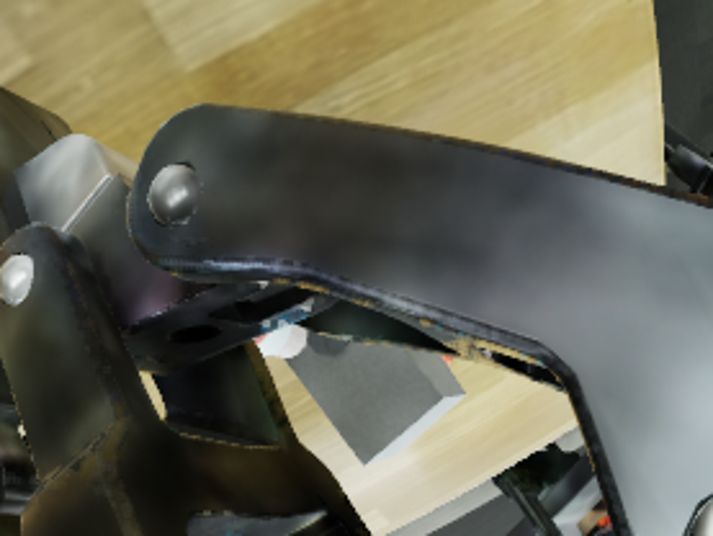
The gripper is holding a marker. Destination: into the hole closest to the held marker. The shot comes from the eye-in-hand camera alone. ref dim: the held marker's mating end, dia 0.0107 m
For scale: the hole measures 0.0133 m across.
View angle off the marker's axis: 33 degrees
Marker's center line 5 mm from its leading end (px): (293, 339)
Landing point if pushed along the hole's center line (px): (326, 345)
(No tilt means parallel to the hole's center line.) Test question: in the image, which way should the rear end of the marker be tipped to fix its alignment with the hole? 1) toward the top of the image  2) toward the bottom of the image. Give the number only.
2
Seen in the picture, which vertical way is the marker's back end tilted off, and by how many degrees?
Up, 9°
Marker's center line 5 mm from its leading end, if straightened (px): (294, 342)
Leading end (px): (303, 343)
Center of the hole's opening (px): (328, 333)
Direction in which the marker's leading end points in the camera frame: [0.57, 0.29, 0.77]
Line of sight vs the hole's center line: 24 degrees
